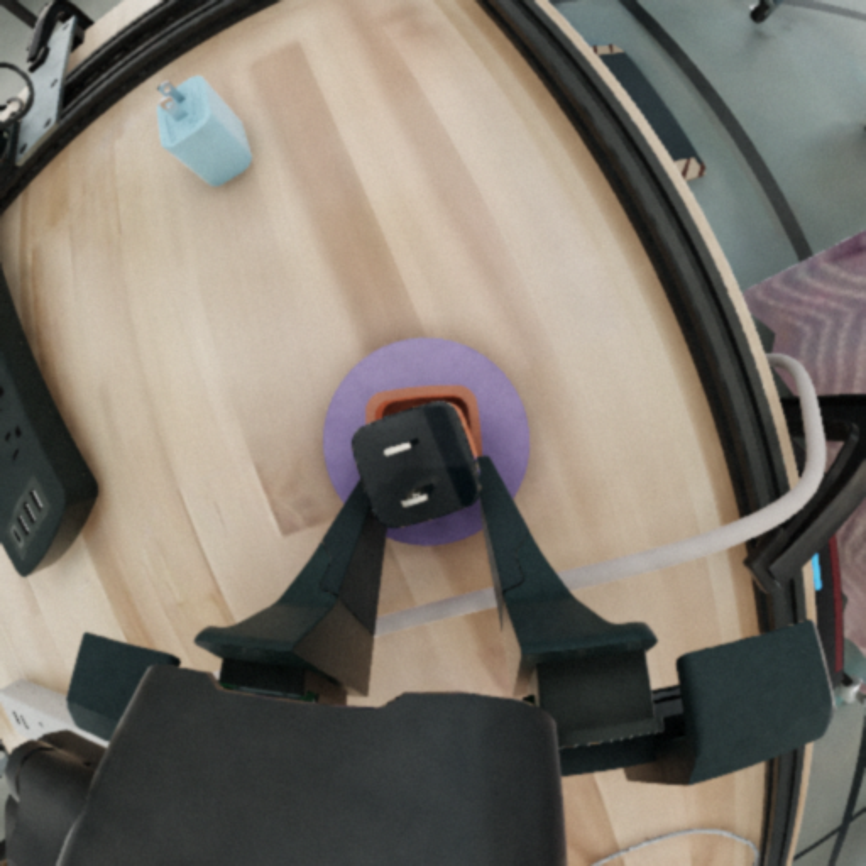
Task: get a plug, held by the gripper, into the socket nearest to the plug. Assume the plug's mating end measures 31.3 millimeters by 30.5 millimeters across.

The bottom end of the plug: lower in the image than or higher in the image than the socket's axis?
Lower
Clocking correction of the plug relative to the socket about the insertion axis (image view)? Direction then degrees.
CW 14 deg
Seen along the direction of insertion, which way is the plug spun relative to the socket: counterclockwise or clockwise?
It's spun counterclockwise.
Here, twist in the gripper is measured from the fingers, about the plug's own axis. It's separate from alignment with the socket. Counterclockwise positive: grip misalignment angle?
+13°
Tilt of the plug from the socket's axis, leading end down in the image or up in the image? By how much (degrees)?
Up, 1°
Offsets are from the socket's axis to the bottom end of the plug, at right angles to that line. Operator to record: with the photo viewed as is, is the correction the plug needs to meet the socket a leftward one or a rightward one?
Leftward
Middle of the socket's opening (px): [423, 443]
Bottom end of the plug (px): [430, 453]
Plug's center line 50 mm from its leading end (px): [408, 472]
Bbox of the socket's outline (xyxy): [372, 392, 474, 492]
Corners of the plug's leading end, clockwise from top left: [375, 425], [459, 397], [485, 480], [402, 506]
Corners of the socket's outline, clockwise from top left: [372, 399], [468, 392], [474, 487], [379, 492]
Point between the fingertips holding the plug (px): [431, 470]
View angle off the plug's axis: 8°
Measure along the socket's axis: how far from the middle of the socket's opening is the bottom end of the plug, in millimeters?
Hard to tell from nearly end-on: about 0 to 16 mm. A look from the side would help.
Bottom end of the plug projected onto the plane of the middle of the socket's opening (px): [431, 452]
